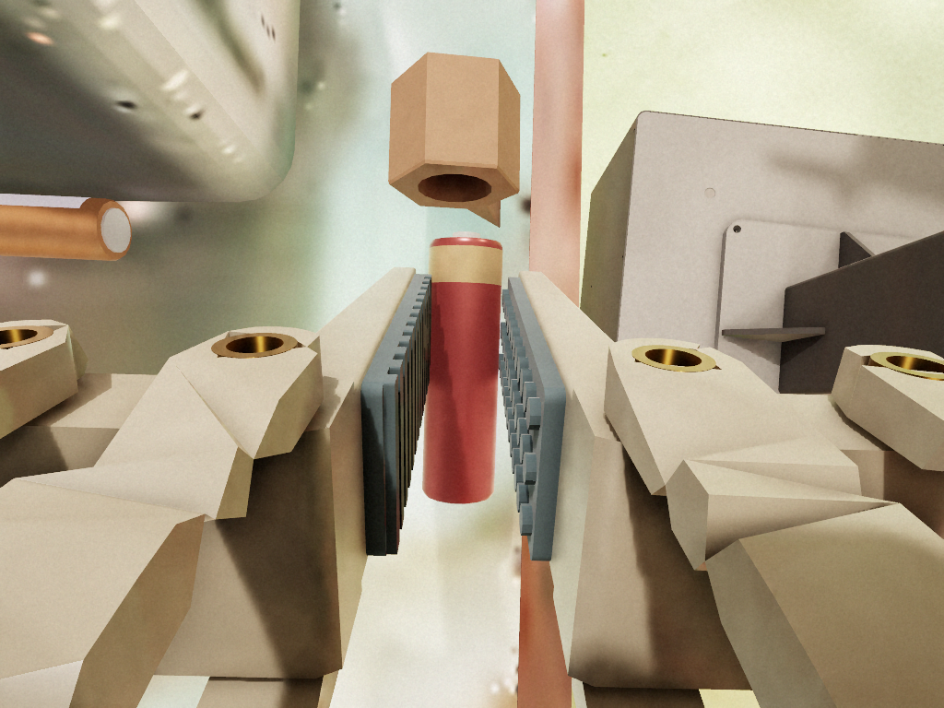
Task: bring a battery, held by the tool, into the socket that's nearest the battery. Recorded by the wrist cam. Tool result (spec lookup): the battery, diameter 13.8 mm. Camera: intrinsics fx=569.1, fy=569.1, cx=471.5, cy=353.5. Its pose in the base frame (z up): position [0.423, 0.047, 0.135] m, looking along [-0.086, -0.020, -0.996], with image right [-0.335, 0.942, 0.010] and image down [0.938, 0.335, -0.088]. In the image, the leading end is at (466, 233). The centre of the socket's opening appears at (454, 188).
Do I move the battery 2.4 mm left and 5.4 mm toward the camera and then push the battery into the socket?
No. That move goes the wrong way. Tilt the battery's rear end 8 degrees toward the camera, pivoting on its leading end. Shift the battery 2.4 mm left and 5.4 mm away from the camera. Then slide it straight in.
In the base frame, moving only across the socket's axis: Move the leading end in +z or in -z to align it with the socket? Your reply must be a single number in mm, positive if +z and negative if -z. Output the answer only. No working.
-5.3
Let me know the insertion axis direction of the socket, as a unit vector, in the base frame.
[-0.95, -0.32, 0.00]
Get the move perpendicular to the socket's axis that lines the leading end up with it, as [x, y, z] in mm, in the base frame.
[0.8, -2.4, -5.3]
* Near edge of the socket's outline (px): (454, 173)
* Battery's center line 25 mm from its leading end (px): (462, 366)
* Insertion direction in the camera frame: [0.02, -1.00, 0.09]
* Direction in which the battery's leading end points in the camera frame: [0.03, -1.00, -0.05]
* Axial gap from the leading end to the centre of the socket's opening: 10.7 mm
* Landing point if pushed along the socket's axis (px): (467, 178)
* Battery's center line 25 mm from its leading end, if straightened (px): (464, 366)
